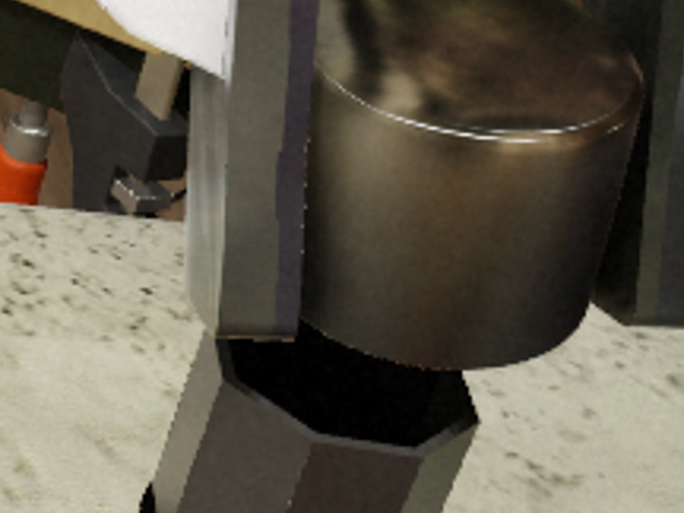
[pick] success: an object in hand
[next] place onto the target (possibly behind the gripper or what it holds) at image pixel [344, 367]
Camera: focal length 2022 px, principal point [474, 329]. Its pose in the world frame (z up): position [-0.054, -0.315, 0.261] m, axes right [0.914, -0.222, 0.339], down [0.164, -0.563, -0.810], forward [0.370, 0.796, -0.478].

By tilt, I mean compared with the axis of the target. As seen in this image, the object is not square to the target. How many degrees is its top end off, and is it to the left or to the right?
8 degrees, to the left
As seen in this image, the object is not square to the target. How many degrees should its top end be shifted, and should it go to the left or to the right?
8 degrees, to the right
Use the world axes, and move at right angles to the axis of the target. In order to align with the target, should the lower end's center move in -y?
Yes
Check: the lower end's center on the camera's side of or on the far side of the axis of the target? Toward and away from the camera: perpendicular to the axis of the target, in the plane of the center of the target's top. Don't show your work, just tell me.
Far side
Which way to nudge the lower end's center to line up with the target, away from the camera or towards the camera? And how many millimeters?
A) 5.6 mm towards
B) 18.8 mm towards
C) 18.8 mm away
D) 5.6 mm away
A
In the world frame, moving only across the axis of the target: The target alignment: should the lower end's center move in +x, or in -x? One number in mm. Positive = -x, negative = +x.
5.5
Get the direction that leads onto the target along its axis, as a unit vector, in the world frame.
[0.00, 0.00, -1.00]
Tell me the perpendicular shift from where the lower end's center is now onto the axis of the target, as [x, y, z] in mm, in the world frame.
[-5.5, -3.8, 0.0]
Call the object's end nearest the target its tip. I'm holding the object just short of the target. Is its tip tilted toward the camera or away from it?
Away from the camera.
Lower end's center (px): [424, 266]
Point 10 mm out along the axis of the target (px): [376, 285]
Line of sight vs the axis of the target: 59°
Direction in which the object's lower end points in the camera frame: [-0.19, 0.80, 0.57]
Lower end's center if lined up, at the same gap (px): [379, 277]
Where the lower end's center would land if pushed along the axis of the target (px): [388, 354]
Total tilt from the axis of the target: 10°
